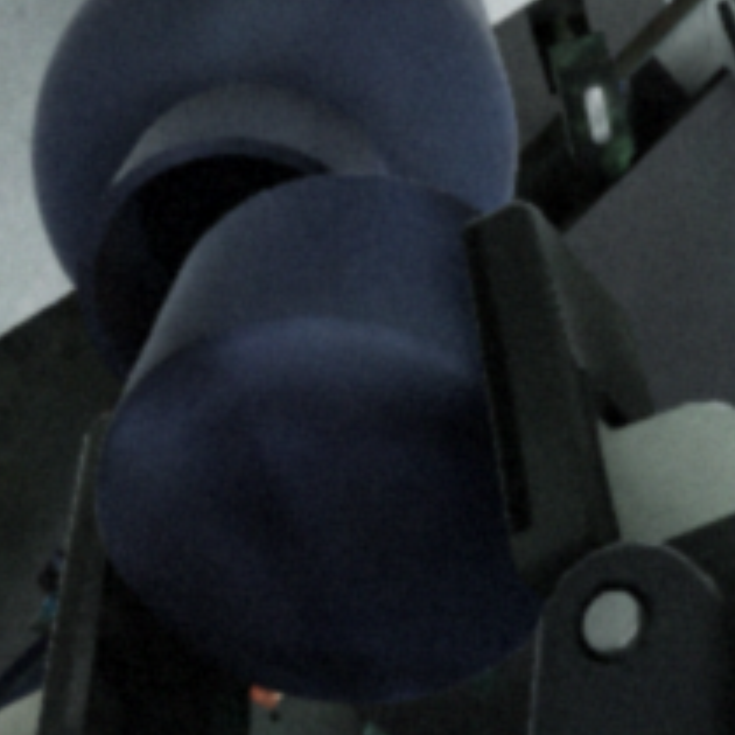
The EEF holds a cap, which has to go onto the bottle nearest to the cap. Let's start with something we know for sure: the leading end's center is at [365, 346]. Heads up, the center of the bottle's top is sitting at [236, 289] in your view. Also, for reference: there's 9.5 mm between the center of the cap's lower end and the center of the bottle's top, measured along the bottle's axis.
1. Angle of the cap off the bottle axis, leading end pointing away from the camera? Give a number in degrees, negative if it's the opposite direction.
-8

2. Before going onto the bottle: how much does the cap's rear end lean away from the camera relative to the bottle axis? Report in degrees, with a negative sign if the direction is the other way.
8

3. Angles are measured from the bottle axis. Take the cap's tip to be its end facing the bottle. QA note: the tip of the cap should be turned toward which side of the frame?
Left

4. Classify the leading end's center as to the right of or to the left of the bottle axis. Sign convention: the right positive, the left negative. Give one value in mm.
15
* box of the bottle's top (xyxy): [76, 137, 395, 430]
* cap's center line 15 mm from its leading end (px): [348, 437]
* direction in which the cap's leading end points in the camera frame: [0.10, -0.38, 0.92]
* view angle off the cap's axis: 35 degrees
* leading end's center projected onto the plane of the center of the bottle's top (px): [368, 306]
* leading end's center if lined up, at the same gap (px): [224, 327]
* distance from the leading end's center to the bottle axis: 15 mm
